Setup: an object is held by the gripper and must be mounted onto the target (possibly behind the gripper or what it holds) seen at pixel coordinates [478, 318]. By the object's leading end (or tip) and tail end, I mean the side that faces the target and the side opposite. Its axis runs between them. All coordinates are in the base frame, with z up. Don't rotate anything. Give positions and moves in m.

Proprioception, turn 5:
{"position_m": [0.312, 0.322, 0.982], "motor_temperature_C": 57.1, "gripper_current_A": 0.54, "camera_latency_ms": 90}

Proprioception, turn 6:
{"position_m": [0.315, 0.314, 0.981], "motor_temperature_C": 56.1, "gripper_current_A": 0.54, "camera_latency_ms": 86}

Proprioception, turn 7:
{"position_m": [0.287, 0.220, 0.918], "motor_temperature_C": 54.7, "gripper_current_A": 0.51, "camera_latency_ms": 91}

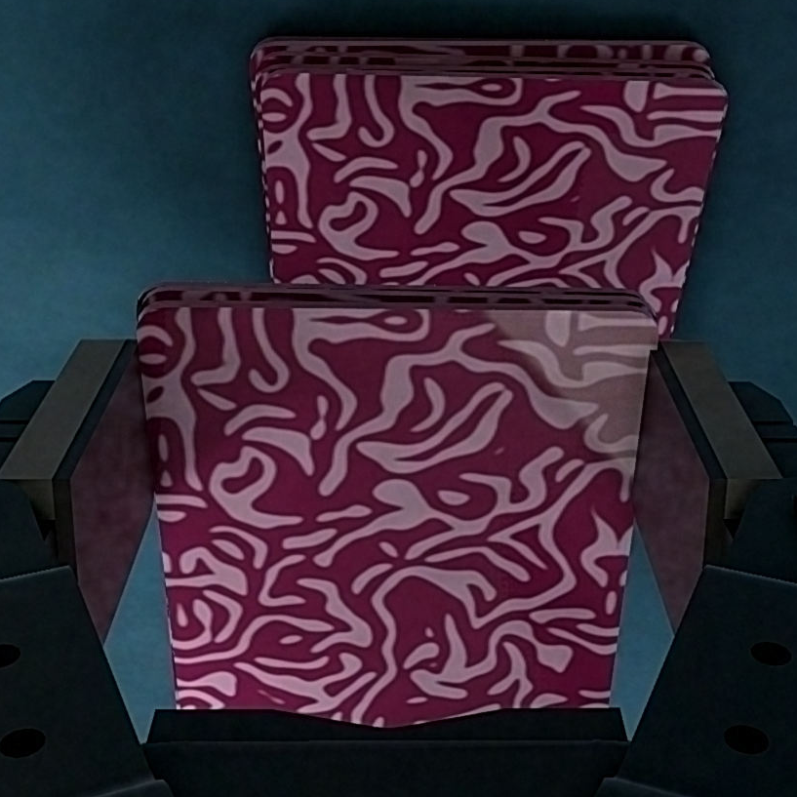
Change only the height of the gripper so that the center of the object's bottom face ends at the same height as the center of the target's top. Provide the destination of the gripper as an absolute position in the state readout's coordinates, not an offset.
[0.287, 0.220, 0.881]
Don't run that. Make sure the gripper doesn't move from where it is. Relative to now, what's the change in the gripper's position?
[0.000, 0.000, 0.000]
